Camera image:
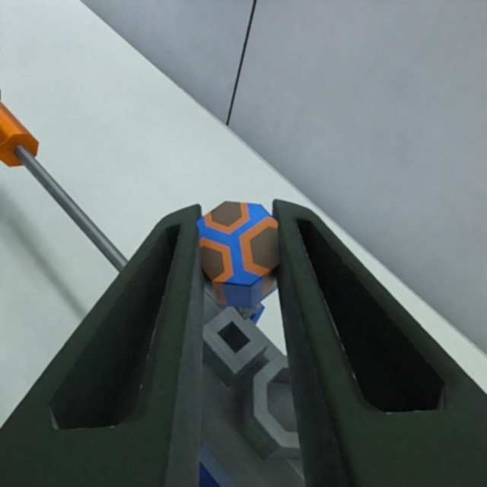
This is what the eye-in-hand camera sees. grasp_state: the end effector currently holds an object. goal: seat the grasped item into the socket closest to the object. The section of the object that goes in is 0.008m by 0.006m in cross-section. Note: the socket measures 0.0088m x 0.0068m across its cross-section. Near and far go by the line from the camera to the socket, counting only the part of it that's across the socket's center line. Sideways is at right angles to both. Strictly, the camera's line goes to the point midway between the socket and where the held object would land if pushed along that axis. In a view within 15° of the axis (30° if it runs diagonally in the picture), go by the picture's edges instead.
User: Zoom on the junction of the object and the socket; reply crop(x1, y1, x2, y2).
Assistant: crop(150, 200, 360, 410)
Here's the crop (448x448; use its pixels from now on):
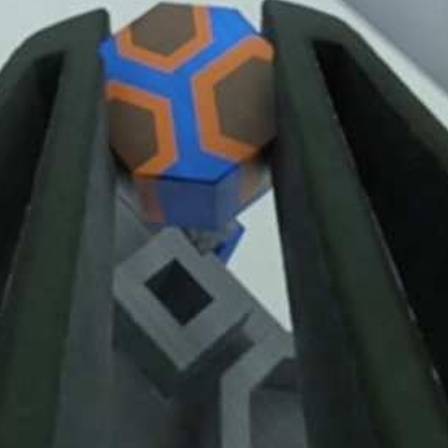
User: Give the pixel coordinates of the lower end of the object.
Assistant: [201, 219]
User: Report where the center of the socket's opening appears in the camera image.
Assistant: [178, 291]
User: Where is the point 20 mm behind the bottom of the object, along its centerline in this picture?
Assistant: [195, 170]
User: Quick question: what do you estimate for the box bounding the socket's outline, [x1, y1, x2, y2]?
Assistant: [142, 257, 215, 328]
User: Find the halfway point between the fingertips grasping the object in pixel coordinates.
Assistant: [186, 54]
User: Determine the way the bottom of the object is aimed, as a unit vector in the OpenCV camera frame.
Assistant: [0.03, 0.39, 0.92]
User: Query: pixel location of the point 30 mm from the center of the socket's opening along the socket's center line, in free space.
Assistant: [229, 187]
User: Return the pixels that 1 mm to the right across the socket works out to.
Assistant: 6.9
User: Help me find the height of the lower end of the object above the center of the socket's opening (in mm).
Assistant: 22.1 mm
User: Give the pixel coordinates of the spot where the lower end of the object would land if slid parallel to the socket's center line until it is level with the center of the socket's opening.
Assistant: [167, 292]
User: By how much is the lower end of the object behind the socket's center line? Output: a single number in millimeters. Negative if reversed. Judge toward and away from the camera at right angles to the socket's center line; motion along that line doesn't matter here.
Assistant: -0.9
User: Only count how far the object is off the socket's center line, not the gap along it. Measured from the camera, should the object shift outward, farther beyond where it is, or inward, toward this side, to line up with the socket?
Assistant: Outward
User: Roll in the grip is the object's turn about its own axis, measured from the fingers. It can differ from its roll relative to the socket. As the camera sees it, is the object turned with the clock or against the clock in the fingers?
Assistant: against
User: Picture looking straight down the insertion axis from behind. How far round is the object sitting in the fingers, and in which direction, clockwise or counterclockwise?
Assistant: 35° counterclockwise
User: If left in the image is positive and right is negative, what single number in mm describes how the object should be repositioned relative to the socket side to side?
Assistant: -1.5 mm
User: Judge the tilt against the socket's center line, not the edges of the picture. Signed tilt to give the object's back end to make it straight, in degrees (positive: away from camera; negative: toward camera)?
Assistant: +19°
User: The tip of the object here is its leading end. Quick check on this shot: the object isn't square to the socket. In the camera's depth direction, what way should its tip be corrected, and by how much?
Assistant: Toward the camera, 19°
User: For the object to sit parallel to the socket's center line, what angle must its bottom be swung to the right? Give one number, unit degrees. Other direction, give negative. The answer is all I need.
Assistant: -7
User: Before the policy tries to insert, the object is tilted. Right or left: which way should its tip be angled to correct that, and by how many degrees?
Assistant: Left, 7 degrees
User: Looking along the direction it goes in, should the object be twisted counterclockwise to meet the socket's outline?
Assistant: Yes.
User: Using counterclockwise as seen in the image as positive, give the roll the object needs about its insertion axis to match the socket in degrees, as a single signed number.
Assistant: 5
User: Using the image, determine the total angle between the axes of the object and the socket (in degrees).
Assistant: 20 degrees
